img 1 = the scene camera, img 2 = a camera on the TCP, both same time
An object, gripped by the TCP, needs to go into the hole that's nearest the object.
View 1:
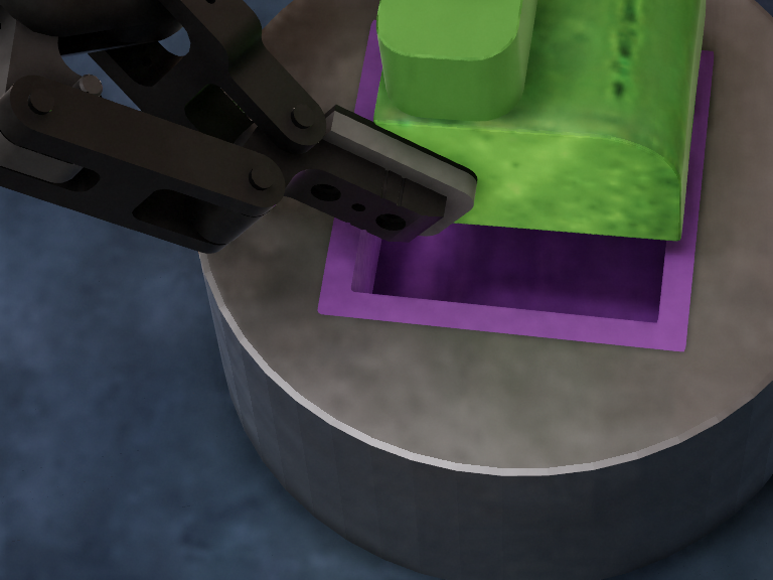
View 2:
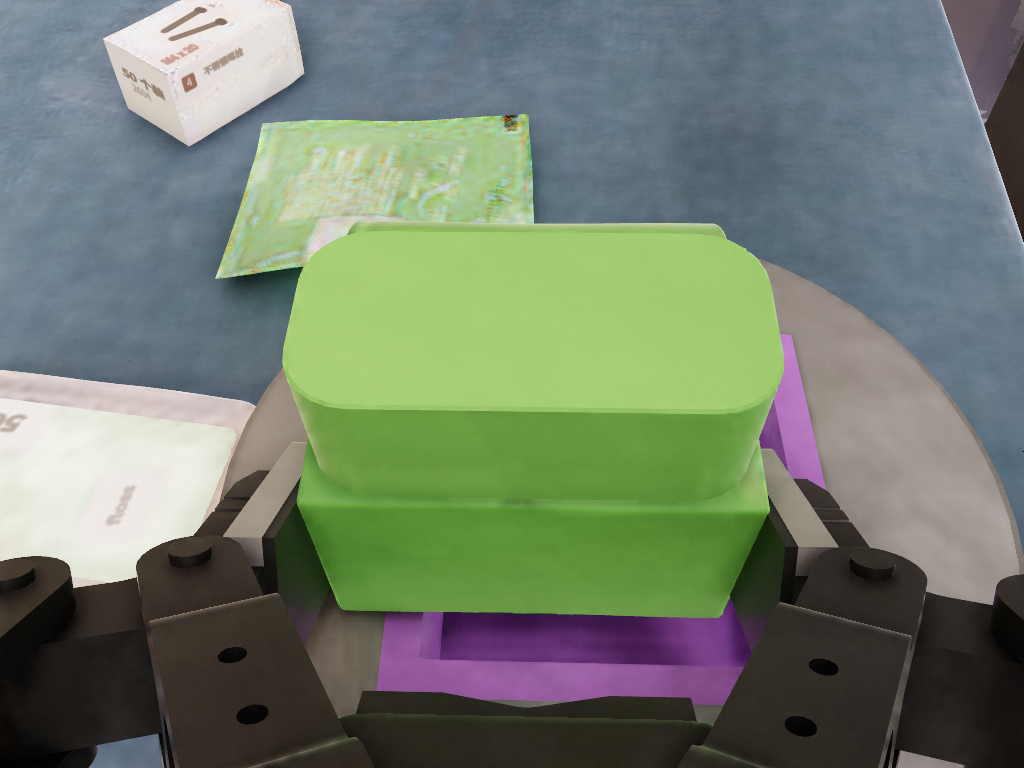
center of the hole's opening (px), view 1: [521, 178]
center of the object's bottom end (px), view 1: [551, 112]
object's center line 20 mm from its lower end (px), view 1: [547, 58]
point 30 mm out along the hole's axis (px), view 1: [521, 101]
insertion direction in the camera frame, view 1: [0.05, 0.51, 0.86]
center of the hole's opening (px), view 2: [612, 490]
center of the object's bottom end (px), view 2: [532, 451]
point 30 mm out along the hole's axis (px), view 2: [627, 391]
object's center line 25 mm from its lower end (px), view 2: [532, 372]
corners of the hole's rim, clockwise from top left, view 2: [446, 352], [766, 356], [827, 668], [418, 659]
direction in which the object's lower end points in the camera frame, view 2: [0.02, 0.58, 0.81]
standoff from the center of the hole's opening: 5.0 mm
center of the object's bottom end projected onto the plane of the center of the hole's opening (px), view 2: [532, 466]
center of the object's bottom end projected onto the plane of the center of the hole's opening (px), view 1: [551, 125]

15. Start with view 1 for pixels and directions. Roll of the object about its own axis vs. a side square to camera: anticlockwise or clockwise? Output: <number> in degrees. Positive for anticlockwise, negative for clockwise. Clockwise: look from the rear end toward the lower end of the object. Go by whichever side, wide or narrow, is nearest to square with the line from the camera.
-10

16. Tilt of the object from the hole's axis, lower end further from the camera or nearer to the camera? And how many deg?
1° nearer

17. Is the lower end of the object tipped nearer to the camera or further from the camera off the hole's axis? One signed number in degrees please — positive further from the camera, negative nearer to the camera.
-1

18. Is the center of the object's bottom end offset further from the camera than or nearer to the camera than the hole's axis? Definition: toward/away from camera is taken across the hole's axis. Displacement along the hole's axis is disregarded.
further

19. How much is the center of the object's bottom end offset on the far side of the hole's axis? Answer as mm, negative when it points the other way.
14.5

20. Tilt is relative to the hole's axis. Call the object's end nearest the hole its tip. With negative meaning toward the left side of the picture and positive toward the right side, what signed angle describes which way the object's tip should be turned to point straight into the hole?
-3°

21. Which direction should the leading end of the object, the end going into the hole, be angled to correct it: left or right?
left

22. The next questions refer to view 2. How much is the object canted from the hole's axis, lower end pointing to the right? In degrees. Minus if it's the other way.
0

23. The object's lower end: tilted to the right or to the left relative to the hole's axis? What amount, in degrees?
0°

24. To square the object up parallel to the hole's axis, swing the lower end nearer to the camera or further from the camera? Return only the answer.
nearer

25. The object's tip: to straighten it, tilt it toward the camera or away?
Toward, by 3°.
